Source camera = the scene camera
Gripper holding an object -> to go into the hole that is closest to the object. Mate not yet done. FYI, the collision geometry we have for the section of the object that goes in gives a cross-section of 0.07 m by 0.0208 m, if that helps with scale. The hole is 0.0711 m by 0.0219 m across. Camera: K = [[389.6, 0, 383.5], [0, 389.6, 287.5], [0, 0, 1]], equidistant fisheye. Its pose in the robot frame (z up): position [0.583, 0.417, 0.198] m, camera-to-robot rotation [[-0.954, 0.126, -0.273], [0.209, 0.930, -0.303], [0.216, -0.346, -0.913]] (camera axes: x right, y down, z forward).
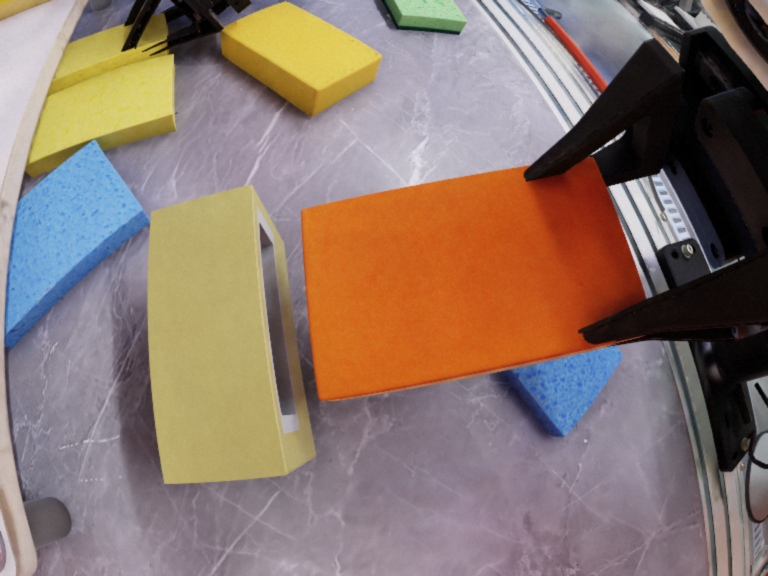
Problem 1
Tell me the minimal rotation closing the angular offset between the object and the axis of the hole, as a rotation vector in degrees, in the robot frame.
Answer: [1, -9, 3]

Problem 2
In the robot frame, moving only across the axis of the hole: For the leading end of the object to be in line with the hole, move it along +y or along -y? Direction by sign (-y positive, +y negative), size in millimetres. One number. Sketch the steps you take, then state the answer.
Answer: Move down in the image ≈ 2.3 mm, along [-0.05, 0.96, -0.28]
Move farther from the camera ≈ 0.5 mm, along [-0.22, -0.29, -0.93]
y: 2.3 × 0.96 + 0.5 × -0.29 = 2.1 mm
Answer: -2.1

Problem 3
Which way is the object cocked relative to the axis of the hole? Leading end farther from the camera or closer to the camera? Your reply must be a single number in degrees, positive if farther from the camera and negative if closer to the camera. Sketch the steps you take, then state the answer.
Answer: Leading end at [313, 304]
50 mm back along its center line: [451, 279]
If it were straight, that would be at [447, 278]
The difference has a component of 5.3 px closer to the camera
At about 0.63 px/mm, that's 5.3 / 0.63 = 8.4 mm
Its back end leans asin(8.4 / 50) = 10° that way, so its leading end points farther from the camera
Answer: 10

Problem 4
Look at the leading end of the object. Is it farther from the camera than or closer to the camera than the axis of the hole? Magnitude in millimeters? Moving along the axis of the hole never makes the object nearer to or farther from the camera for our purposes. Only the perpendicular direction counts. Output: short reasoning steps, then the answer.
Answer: Leading end at [313, 304], hole at [275, 318]
Gap along the axis ≈ 15.2 mm
Pushed straight in, it lands at [273, 312]
Its miss has a component of 0.3 px closer to the camera
Scale that way ≈ 0.61 px/mm
Offset = 0.3 / 0.61 = 0.5 mm
Answer: Closer, 0.5 mm

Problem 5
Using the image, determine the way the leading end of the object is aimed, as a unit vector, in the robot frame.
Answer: [0.93, -0.07, -0.37]

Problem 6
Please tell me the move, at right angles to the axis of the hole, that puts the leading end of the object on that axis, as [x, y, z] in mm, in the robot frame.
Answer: [-0.2, 2.1, -1.1]

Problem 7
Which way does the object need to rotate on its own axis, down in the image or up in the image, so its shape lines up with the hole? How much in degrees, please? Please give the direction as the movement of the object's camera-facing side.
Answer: Down, 1°

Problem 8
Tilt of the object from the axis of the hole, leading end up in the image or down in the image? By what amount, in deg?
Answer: 0°

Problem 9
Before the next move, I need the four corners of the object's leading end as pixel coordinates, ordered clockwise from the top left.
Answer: [298, 208], [315, 231], [332, 401], [314, 400]

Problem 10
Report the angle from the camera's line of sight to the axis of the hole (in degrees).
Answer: 77°

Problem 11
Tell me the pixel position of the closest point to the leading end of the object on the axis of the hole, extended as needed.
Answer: [315, 310]
